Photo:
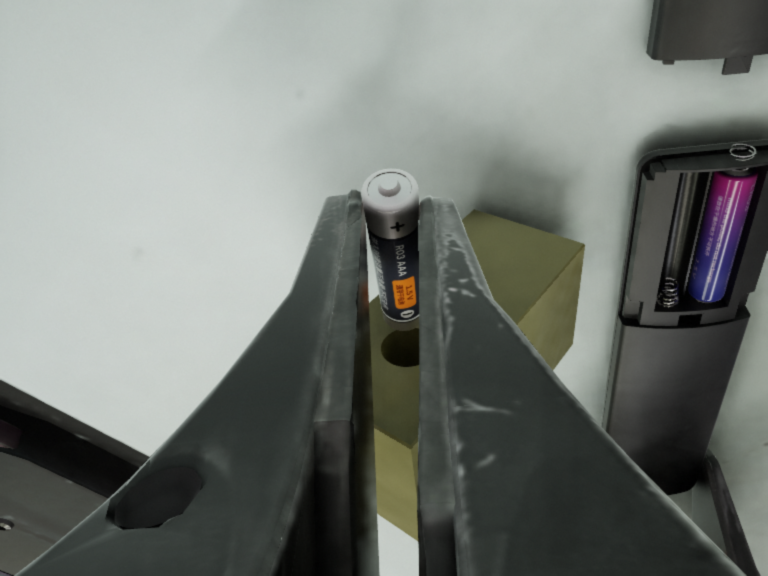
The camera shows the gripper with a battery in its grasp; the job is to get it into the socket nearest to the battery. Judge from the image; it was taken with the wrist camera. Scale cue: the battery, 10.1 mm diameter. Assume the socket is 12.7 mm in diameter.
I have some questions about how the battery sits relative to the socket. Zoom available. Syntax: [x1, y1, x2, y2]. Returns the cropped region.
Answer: [300, 70, 600, 370]
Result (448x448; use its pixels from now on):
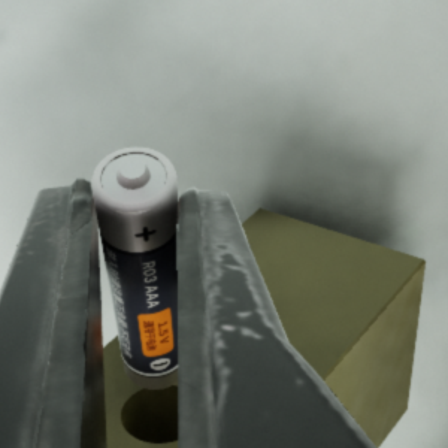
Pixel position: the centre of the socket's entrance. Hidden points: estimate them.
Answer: [161, 413]
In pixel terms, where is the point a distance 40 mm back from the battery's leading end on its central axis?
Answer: [135, 191]
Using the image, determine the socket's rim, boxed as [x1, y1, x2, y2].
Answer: [120, 384, 202, 443]
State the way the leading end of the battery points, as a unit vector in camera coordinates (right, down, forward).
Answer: [0.09, 0.54, 0.83]
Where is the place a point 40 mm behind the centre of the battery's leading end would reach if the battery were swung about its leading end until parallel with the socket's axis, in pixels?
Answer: [129, 131]
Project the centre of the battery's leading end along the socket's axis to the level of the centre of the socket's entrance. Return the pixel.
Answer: [158, 387]
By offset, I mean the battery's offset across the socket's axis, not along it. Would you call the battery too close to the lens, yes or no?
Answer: No
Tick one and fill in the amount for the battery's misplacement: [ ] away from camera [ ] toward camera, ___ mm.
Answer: Away from camera, 5.7 mm
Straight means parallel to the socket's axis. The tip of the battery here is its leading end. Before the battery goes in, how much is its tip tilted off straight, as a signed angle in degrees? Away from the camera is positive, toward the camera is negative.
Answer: +17°
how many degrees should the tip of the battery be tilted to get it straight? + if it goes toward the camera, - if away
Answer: +17°
